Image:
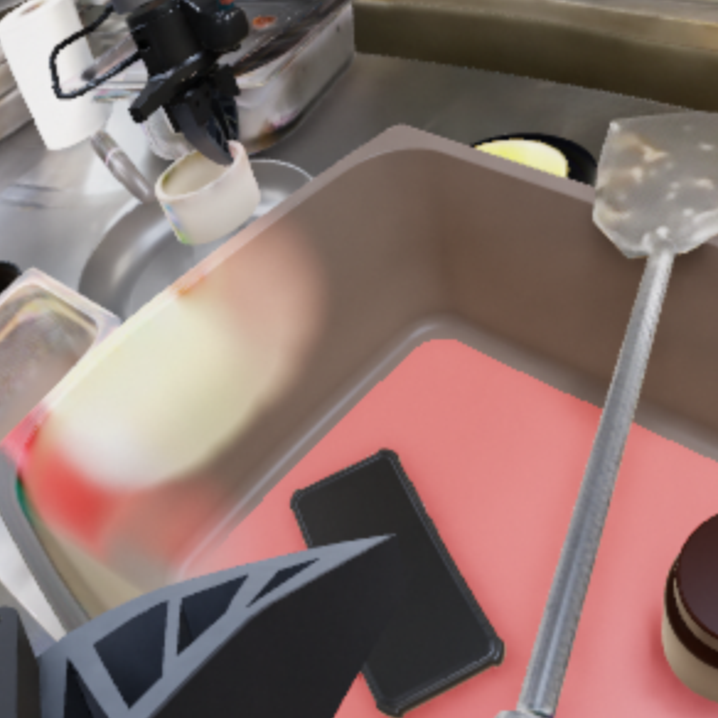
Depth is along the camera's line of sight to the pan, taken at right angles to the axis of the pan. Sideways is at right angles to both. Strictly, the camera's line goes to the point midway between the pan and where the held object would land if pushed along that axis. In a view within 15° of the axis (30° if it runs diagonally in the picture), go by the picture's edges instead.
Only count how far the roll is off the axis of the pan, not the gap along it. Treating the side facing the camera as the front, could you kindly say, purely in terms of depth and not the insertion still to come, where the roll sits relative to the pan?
Behind it
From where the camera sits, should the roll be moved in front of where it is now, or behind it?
in front
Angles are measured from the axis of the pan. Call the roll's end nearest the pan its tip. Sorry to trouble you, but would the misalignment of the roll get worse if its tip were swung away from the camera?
No
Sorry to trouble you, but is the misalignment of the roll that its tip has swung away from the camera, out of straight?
No
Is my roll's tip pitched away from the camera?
No.
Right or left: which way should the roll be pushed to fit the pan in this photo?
It should be pushed to the left.
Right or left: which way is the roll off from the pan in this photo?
It's off to the right.
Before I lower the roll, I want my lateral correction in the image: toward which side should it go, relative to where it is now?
The left.
